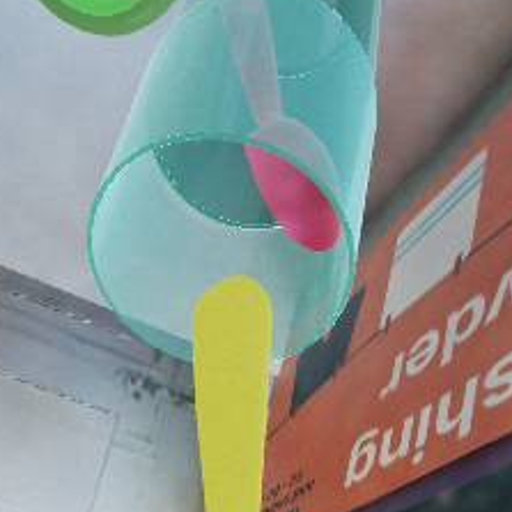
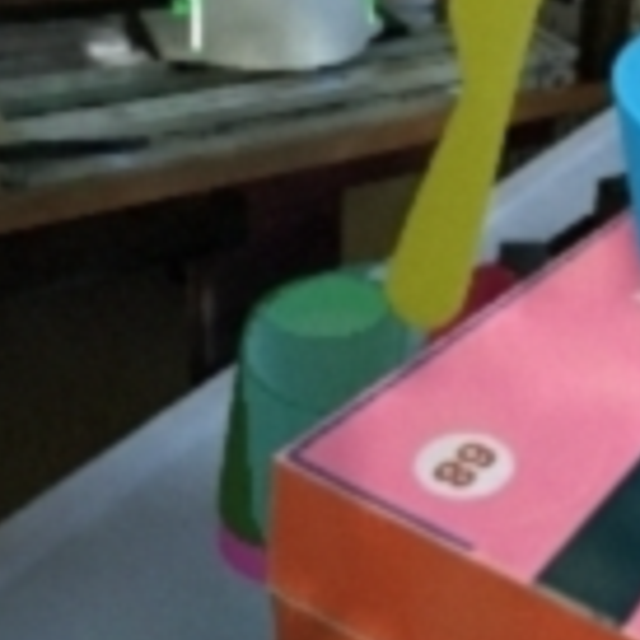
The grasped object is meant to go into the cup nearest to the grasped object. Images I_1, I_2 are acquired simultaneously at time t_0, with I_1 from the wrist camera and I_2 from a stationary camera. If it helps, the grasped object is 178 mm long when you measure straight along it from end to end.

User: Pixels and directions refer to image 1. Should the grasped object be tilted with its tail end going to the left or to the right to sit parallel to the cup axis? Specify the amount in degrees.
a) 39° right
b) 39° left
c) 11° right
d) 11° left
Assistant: d
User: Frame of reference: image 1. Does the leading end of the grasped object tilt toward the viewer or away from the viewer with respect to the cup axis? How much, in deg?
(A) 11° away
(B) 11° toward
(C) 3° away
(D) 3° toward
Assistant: D
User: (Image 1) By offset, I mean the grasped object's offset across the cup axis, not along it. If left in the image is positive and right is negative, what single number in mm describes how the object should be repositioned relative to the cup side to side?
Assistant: +7 mm
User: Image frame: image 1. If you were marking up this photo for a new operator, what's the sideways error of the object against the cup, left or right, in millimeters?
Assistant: Right, 7 mm
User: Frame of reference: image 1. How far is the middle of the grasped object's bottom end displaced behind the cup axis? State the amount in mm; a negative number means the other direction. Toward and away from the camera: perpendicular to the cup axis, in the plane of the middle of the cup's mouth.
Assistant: -3
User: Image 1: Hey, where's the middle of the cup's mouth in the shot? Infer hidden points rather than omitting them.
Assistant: (215, 272)
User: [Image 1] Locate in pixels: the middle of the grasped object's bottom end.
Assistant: (237, 276)
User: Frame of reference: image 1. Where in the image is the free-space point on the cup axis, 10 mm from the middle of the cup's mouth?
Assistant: (208, 297)
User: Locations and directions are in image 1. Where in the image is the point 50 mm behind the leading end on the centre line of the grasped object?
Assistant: (233, 420)
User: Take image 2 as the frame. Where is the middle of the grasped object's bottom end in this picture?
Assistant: (420, 327)
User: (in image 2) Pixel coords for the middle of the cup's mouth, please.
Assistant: (394, 332)
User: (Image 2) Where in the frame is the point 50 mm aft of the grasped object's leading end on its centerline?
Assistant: (454, 203)
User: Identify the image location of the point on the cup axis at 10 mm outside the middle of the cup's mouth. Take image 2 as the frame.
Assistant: (395, 306)
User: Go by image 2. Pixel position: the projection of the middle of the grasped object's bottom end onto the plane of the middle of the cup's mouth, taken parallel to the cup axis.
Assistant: (419, 333)
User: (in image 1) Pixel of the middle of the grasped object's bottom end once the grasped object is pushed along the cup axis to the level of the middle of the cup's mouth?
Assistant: (238, 271)
